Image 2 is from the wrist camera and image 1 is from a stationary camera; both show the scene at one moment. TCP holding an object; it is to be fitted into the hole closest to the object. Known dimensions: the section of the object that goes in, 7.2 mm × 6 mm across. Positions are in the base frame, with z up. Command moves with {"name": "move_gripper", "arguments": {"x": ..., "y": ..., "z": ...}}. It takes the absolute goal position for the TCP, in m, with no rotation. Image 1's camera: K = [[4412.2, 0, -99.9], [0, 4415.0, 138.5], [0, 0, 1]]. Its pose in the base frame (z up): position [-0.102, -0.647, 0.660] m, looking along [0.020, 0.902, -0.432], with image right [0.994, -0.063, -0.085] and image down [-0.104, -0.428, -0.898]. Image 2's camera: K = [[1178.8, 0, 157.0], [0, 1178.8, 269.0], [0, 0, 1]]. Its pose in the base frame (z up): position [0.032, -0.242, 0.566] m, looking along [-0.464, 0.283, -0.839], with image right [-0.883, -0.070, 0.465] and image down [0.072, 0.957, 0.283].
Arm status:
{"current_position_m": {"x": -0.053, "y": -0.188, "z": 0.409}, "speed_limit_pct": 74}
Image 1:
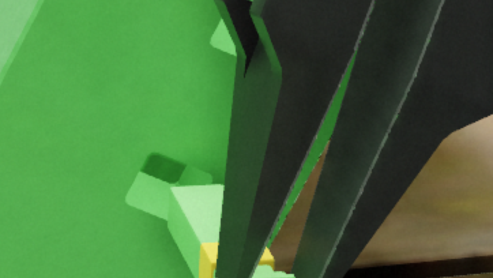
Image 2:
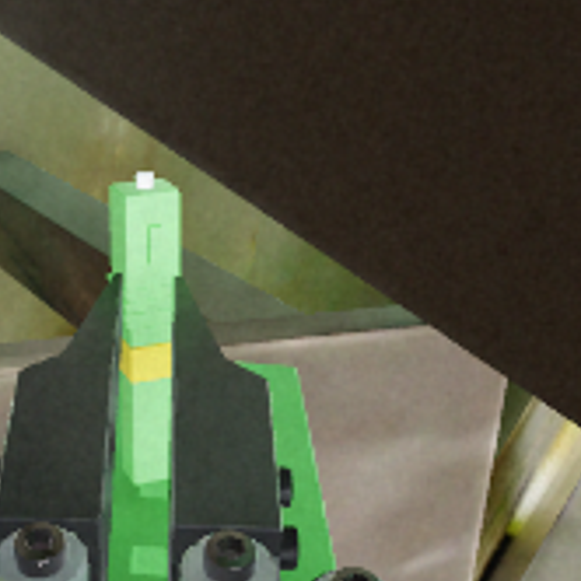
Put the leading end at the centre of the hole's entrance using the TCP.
{"name": "move_gripper", "arguments": {"x": -0.056, "y": -0.186, "z": 0.410}}
